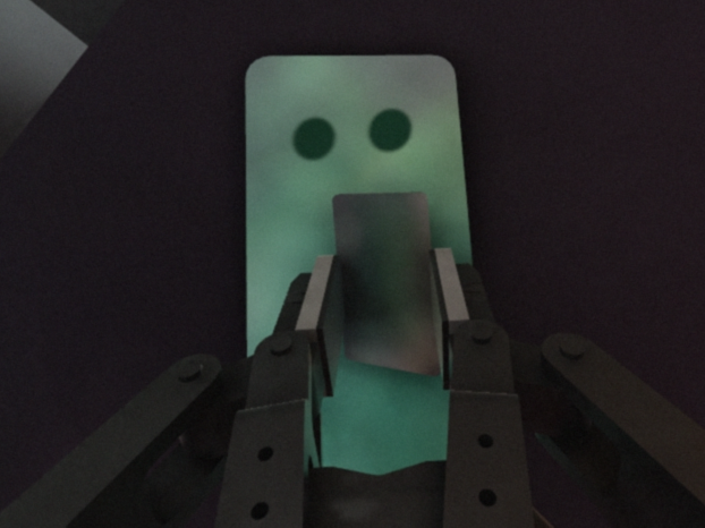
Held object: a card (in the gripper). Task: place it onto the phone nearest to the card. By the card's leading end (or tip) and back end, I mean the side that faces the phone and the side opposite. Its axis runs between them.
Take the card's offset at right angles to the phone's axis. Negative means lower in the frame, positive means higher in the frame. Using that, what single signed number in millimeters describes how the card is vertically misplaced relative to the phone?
-1.4 mm

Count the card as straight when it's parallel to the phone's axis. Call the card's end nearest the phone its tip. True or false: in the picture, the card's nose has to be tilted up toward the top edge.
False

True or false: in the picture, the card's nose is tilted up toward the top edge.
True

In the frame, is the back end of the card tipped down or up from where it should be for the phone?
down

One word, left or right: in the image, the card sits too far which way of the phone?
right
